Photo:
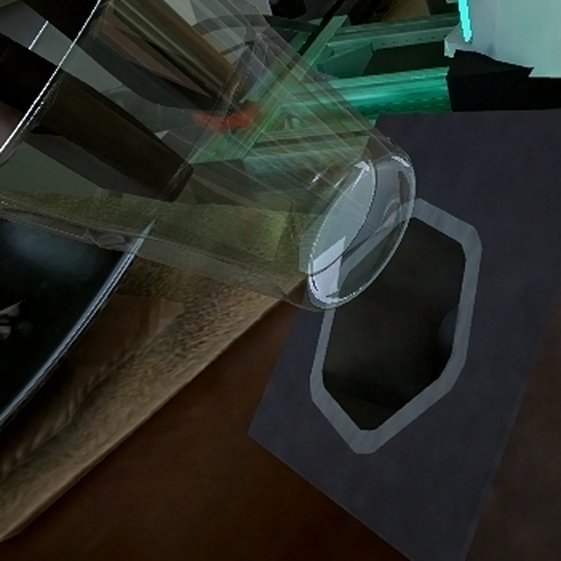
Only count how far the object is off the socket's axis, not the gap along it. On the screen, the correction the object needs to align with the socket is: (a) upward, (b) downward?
(b) downward
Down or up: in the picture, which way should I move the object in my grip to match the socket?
down
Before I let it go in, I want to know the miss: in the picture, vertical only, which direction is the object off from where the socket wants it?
Up
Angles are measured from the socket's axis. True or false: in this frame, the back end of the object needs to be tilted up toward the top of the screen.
False
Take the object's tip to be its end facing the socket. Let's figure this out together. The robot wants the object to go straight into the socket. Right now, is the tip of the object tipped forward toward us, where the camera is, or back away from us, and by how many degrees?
Forward toward us, 2 degrees.
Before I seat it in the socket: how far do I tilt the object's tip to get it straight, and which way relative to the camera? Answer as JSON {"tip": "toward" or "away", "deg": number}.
{"tip": "away", "deg": 2}
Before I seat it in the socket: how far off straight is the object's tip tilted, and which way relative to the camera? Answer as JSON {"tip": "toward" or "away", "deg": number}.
{"tip": "toward", "deg": 2}
